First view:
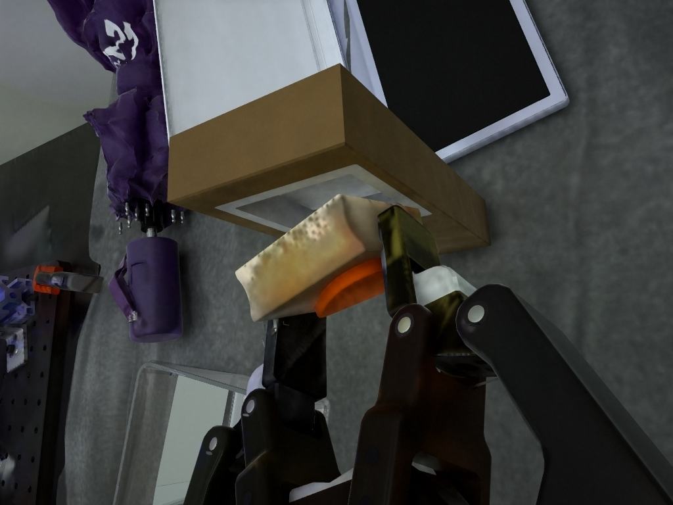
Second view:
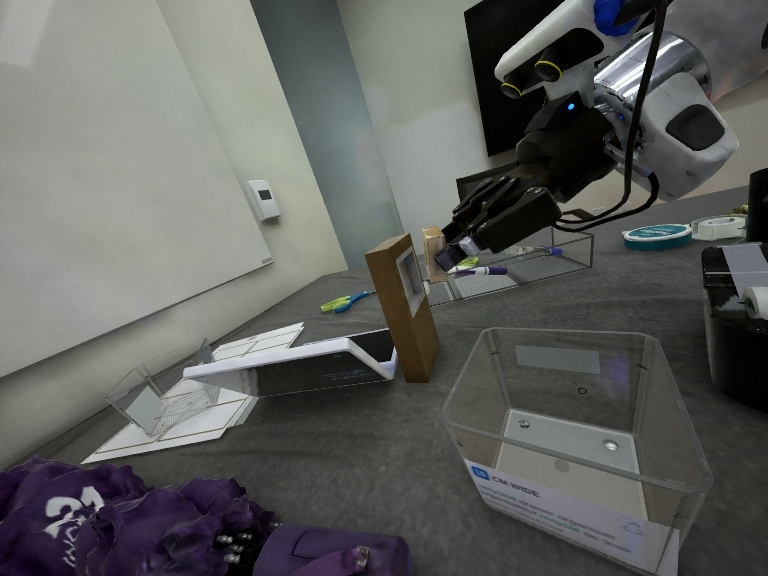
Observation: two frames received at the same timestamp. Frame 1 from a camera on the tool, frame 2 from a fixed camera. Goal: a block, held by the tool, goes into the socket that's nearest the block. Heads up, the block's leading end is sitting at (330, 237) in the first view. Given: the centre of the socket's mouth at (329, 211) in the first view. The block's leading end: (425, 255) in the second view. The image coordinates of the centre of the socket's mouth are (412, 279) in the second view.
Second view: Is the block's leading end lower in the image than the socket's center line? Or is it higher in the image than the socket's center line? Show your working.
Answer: Leading end at (425, 255), socket at (412, 279)
Gap along the axis ≈ 18.4 mm
Pushed straight in, it lands at (410, 258)
Its miss has a component of 21.2 px up in the image
Scale that way ≈ 0.88 px/mm
Offset = 21.2 / 0.88 = 24.1 mm
Answer: higher
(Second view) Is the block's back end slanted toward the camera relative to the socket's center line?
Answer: no
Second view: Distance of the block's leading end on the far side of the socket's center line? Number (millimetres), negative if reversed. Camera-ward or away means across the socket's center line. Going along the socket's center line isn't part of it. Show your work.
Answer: The second view: leading end at (425, 255), socket at (412, 279)
The first view: leading end at (330, 237), socket at (329, 211)
Let g be the gap along the axis, d the offset away from the second view's camera, and s the offset downward in the second view
s ≈ -24.0 mm
In the second view it looks 19.4 mm out along the axis: 0.94 g + 0.33 d + 0.01 s = 19.4
In the first view it looks -0.1 mm across the axis (right is positive): 0.96 d + 0.3 s = -0.1
Solving: g = 18.3 mm, d = 7.4 mm
Answer: 7.4
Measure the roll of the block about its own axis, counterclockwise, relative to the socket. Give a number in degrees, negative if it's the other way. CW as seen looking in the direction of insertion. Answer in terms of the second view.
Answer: 6
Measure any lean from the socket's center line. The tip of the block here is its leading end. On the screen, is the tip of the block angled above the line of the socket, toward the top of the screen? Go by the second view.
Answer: Yes
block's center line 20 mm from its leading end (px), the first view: (353, 290)
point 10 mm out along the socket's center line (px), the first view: (330, 234)
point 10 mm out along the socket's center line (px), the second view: (420, 278)
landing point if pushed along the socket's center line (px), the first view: (327, 187)
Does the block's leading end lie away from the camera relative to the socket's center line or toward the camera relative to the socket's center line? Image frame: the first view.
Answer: toward
